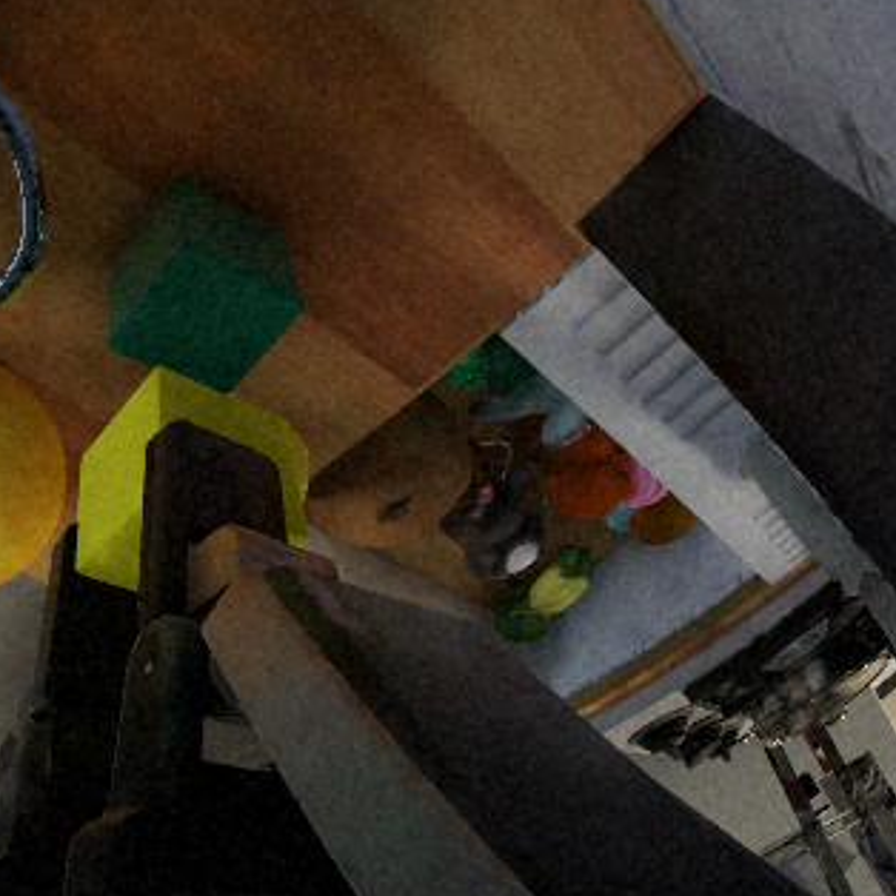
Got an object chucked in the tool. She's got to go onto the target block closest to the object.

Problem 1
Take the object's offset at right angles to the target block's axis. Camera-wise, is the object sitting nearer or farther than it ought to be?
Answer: farther
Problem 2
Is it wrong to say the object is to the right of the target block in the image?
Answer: Yes
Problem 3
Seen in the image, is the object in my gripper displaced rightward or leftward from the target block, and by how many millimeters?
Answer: Leftward, 7 mm
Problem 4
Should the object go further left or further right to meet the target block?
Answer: right
